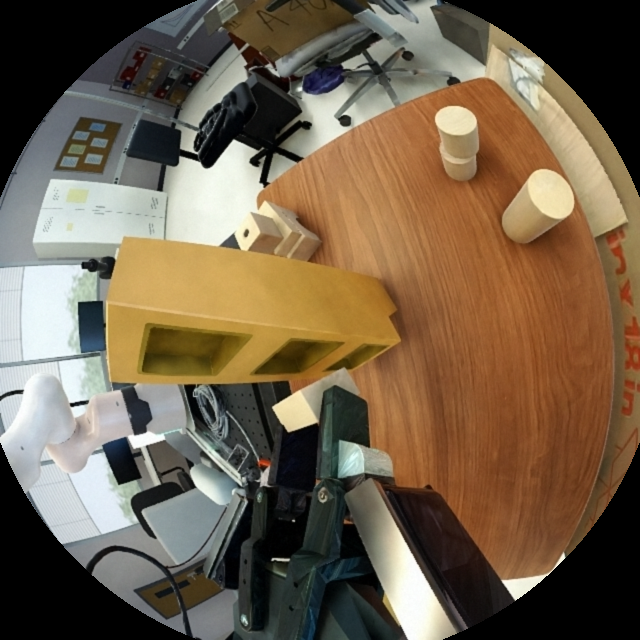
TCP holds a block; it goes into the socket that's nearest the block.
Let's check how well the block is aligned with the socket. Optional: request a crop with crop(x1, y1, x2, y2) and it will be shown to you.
crop(250, 270, 420, 440)
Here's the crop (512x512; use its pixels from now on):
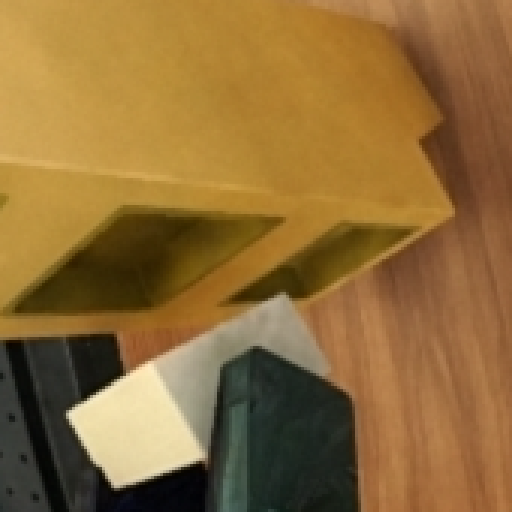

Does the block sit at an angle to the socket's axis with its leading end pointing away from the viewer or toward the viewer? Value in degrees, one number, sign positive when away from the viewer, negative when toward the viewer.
-10

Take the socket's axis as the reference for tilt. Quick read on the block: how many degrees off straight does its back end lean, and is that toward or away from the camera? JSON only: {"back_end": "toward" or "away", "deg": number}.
{"back_end": "away", "deg": 10}

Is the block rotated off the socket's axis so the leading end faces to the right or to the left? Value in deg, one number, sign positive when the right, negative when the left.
-9

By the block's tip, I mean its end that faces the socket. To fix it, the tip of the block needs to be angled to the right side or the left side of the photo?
It needs to be angled to the right side.

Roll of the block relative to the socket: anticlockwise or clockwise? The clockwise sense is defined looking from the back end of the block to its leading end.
anticlockwise
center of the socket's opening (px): [141, 269]
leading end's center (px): [171, 355]
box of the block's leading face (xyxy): [60, 289, 288, 414]
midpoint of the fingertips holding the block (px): [210, 417]
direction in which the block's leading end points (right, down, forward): [-0.49, -0.83, 0.26]
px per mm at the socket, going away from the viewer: 2.0
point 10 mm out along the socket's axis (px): [161, 325]
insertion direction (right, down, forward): [-0.34, -0.83, 0.44]
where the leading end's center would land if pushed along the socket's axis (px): [141, 270]
